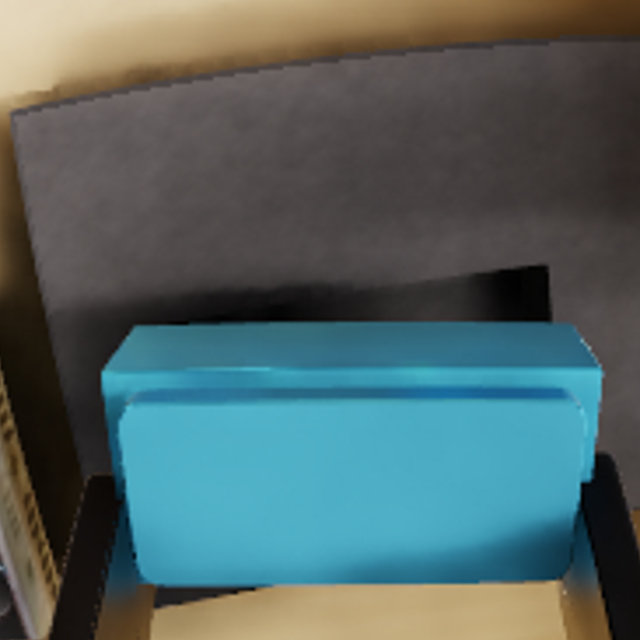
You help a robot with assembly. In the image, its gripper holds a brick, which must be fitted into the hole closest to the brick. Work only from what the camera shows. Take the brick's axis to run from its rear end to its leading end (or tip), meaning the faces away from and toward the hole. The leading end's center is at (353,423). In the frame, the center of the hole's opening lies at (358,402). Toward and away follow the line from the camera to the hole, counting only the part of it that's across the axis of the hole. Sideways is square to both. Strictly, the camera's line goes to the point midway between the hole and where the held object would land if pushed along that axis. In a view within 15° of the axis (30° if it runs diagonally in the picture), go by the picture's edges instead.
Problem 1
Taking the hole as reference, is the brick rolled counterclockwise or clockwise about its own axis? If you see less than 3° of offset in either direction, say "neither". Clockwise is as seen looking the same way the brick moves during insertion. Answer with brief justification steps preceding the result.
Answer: Across its leading end, its midline runs from (144,426) to (565,423)
Matched to the hole, that would run from (148,448) to (565,400)
So it's rolled about 7° clockwise
Answer: Clockwise

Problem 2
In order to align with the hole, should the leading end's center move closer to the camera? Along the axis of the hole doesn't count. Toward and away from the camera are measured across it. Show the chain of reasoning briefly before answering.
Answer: Leading end at (353,423), hole at (358,402)
Gap along the axis ≈ 13.5 mm
Pushed straight in, it lands at (339,399)
Its miss has a component of 12.6 px closer to the camera
Scale that way ≈ 5.81 px/mm
Offset = 12.6 / 5.81 = 2.2 mm
Answer: No

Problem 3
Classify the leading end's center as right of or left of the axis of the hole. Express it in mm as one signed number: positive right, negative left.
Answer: -2.3

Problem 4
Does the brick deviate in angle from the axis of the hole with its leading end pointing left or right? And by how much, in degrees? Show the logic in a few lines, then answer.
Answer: Leading end at (353,423)
20 mm back along its center line: (351,484)
If it were straight, that would be at (379,469)
The difference has a component of 31.9 px left
At about 7.71 px/mm, that's 31.9 / 7.71 = 4.1 mm
Its rear end leans asin(4.1 / 20) = 12° that way, so its leading end points right
Answer: 12° right
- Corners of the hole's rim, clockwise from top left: (128,332), (547,263), (561,467), (174,543)
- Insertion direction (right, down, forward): [-0.23, -0.35, 0.91]
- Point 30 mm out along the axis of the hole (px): (397,464)
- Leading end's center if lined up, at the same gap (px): (373,427)
